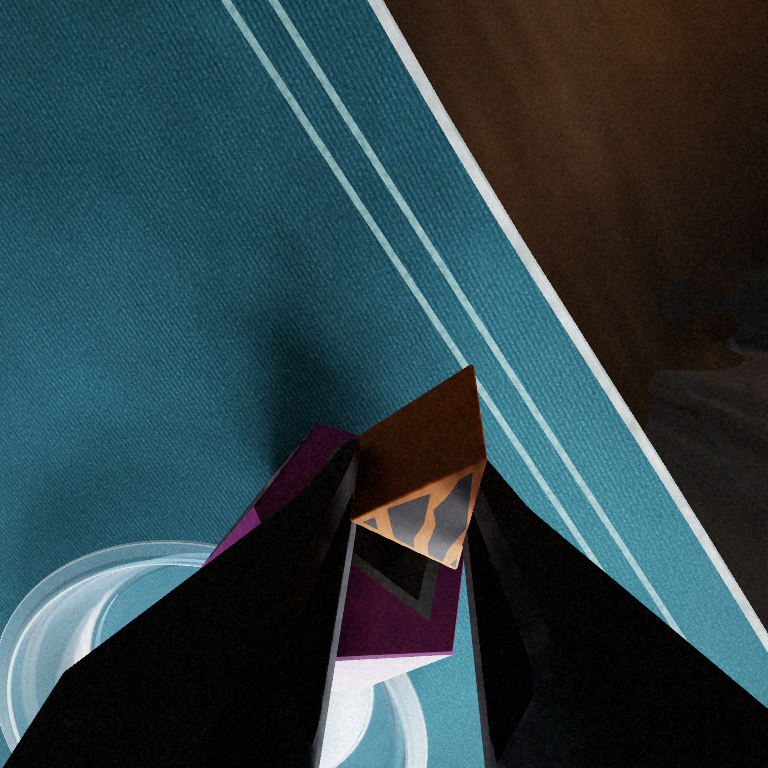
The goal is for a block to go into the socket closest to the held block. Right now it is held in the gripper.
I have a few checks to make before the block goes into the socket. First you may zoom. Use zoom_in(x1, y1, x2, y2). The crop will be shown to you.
zoom_in(170, 338, 600, 768)
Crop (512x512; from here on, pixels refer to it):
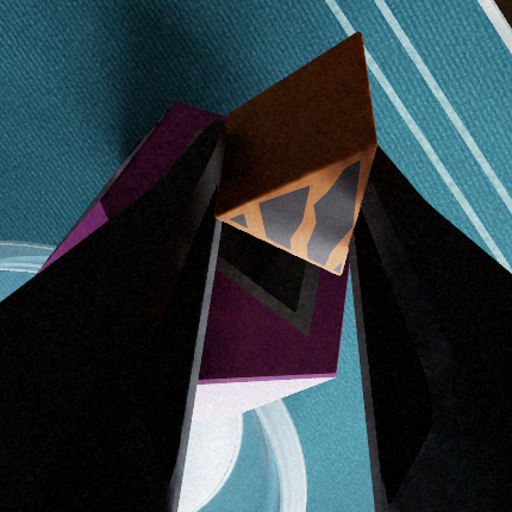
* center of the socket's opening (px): (248, 223)
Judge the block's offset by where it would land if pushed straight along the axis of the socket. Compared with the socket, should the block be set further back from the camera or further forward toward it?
Further back
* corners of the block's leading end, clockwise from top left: (226, 113), (333, 178), (338, 276), (212, 217)
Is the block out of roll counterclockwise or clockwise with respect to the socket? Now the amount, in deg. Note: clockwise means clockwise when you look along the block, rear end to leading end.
19.7 degrees counterclockwise
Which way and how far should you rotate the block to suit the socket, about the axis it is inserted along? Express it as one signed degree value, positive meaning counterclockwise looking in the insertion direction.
-19.7°
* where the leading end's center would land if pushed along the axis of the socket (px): (238, 228)
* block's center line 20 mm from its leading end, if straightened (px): (335, 154)
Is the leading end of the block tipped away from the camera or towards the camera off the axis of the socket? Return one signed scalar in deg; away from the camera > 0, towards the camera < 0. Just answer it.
-1.7
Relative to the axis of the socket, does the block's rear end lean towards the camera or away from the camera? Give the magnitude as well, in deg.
1.7 degrees away
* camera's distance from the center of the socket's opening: 13.9 cm
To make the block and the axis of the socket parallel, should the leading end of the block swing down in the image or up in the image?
down
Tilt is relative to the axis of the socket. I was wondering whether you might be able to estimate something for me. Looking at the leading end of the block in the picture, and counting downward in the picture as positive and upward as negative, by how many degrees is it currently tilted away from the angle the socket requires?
-10.5°
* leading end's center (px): (282, 194)
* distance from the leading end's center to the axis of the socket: 4.1 mm
